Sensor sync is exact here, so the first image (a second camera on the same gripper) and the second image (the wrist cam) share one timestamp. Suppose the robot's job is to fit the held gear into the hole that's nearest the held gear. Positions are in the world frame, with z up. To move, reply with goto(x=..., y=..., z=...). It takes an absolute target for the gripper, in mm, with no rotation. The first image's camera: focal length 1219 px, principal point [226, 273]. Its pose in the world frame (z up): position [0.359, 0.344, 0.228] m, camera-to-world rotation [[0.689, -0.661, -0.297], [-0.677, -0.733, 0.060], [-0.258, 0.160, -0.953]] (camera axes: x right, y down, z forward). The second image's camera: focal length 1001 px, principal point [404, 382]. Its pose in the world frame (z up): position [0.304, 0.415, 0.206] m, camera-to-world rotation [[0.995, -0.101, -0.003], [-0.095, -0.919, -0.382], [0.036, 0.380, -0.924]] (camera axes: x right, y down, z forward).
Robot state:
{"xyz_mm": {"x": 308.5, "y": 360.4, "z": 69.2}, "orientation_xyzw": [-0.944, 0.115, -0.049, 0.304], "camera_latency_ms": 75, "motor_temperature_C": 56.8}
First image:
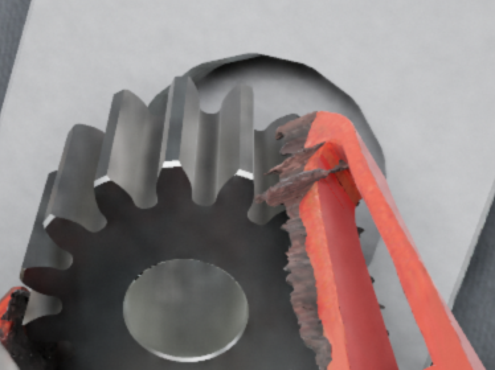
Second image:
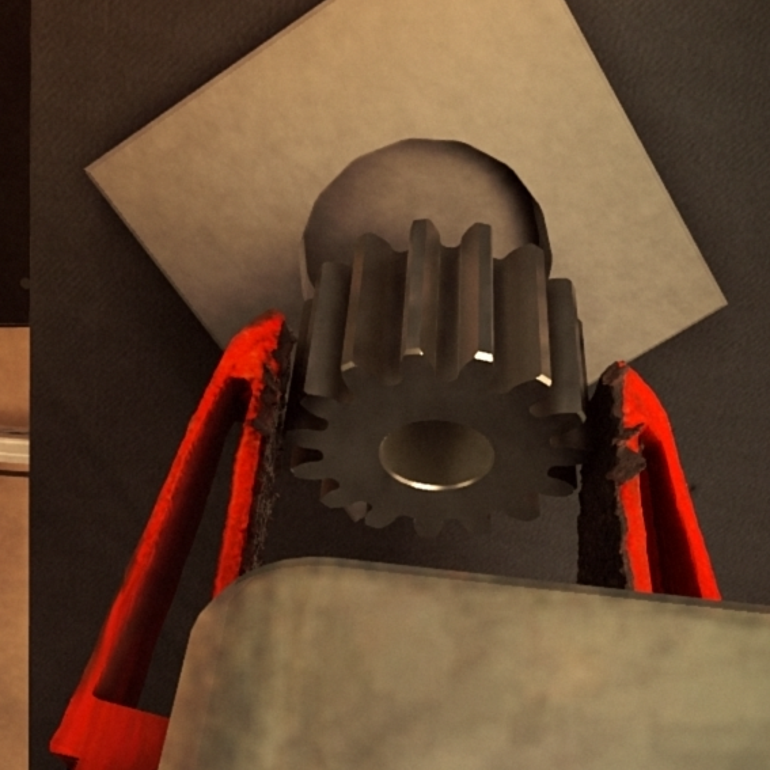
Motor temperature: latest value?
56.8 C
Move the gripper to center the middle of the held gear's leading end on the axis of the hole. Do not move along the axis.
goto(x=308.0, y=359.8, z=69.2)
